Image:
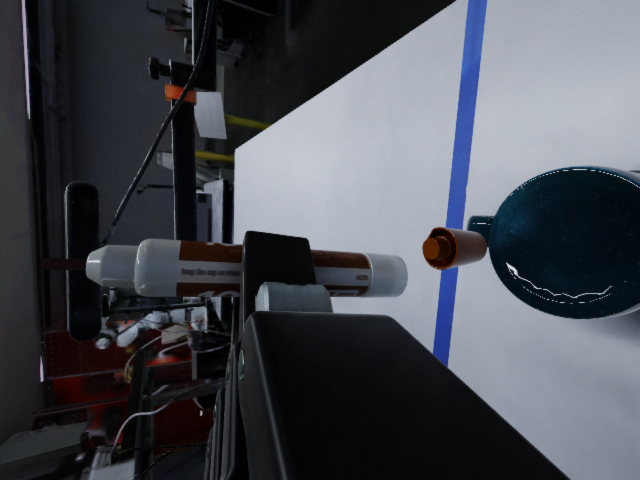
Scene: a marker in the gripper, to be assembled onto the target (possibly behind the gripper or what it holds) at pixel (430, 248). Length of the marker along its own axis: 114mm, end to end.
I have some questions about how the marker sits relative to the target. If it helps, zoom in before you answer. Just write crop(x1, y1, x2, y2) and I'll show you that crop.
crop(350, 180, 500, 330)
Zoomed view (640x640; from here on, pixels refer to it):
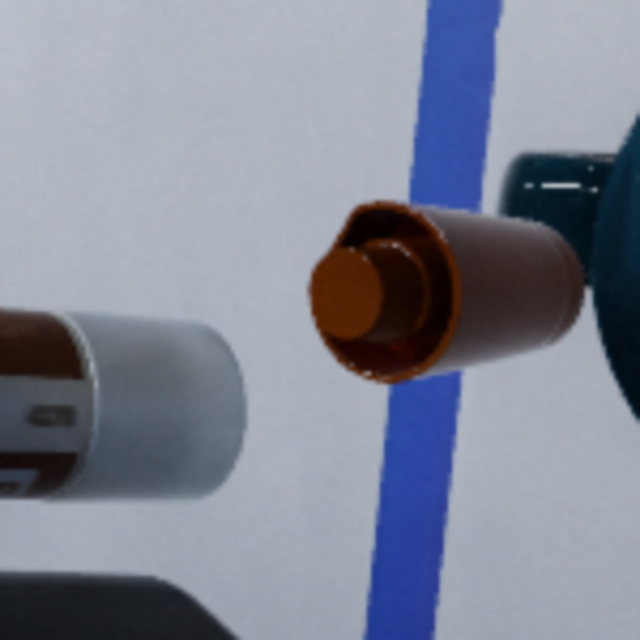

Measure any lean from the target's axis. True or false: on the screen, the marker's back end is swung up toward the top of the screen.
True

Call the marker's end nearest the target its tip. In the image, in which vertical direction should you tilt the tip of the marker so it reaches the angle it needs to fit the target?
Up

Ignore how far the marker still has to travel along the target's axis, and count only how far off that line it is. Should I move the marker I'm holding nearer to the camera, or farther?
I should move it nearer.

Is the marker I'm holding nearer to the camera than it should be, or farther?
It's farther than it should be.

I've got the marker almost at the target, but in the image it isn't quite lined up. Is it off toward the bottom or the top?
bottom
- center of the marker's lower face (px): (187, 409)
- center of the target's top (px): (344, 293)
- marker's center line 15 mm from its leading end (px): (56, 404)
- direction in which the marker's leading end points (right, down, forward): [0.92, 0.08, 0.39]
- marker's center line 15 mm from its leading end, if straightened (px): (63, 421)
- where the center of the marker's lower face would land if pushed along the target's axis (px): (303, 398)
